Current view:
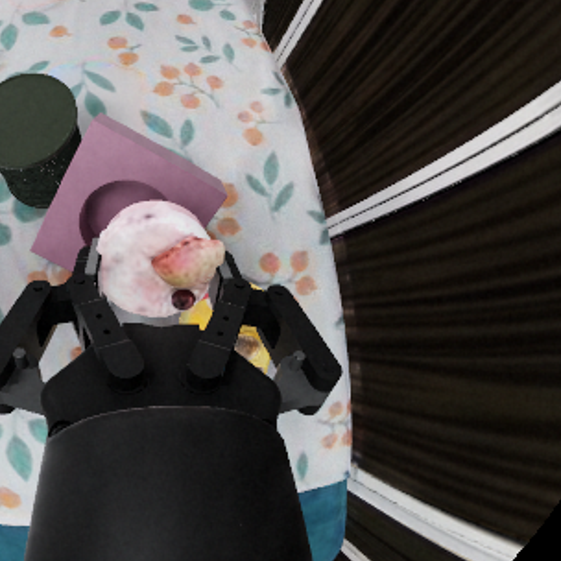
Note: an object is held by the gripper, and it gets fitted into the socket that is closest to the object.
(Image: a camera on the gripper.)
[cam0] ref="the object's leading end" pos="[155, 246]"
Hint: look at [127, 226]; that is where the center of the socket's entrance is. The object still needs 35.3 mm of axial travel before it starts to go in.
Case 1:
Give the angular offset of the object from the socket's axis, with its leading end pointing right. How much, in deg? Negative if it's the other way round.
-1
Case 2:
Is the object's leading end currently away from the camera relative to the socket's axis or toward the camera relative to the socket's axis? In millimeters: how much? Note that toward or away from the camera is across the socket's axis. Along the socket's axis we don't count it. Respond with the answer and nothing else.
Toward, 8.0 mm
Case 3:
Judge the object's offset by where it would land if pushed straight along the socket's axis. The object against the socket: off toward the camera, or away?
toward the camera
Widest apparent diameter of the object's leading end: 103 px
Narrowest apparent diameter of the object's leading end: 86 px
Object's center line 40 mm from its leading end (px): [154, 289]
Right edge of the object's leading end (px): [205, 251]
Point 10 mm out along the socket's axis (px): [126, 233]
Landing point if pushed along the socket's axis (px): [156, 219]
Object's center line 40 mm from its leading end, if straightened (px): [153, 286]
